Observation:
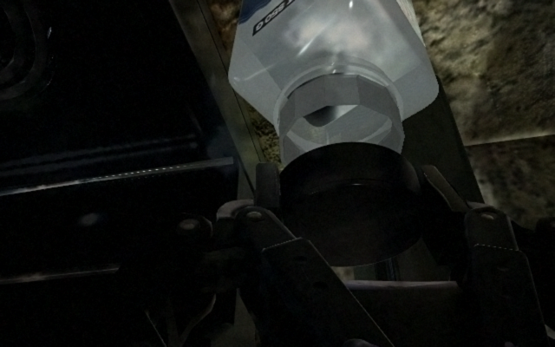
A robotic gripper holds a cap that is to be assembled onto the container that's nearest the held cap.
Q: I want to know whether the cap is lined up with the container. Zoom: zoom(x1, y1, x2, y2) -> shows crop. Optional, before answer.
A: zoom(190, 40, 450, 300)
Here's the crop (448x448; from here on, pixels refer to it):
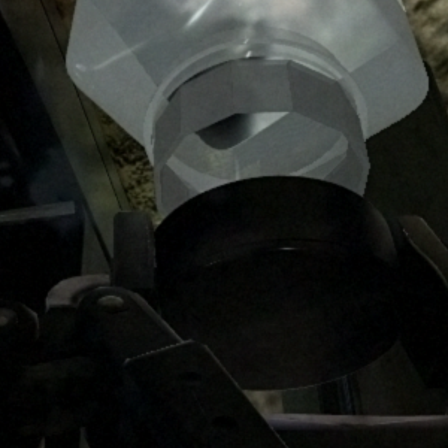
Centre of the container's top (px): (259,188)
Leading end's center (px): (266,259)
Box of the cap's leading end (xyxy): [145, 174, 390, 325]
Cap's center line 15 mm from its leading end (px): (274,315)
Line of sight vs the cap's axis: 53 degrees
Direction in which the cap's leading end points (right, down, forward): [0.00, -0.77, 0.64]

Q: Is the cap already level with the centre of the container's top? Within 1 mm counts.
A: No
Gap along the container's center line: 14.6 mm
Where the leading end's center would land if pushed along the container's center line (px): (262,211)

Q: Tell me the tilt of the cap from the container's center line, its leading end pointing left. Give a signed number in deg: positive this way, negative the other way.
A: 1

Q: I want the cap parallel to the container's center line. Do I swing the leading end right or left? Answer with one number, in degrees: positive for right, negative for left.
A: 1

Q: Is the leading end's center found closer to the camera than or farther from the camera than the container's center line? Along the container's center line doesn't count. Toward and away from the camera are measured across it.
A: Farther

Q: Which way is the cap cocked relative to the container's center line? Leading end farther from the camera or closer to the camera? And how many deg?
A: Closer, 1 degree
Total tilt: 2 degrees
